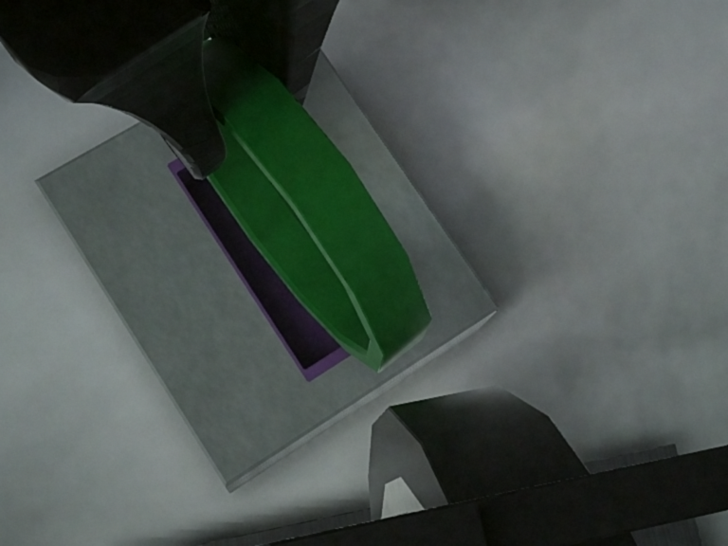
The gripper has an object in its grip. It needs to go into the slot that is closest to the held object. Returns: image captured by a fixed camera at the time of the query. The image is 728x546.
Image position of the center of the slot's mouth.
(268, 251)

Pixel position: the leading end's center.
(295, 257)

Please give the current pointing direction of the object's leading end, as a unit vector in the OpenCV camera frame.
[-0.04, 0.26, 0.97]

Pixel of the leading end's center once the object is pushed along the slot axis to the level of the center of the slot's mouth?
(293, 272)

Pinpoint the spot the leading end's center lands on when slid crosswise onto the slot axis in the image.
(269, 235)

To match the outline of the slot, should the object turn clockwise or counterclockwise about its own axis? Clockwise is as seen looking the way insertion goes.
Clockwise

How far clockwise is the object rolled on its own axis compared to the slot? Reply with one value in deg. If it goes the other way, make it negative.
-5

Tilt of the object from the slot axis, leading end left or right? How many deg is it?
Right, 3°

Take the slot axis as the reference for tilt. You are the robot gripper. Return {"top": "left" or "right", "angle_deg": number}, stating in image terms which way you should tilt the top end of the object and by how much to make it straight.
{"top": "right", "angle_deg": 3}

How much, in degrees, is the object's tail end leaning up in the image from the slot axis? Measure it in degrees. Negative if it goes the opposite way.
1

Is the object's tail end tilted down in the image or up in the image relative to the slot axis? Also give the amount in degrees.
Up, 1°

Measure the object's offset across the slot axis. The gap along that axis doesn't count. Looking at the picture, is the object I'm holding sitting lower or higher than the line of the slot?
lower

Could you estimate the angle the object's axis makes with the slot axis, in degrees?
3°
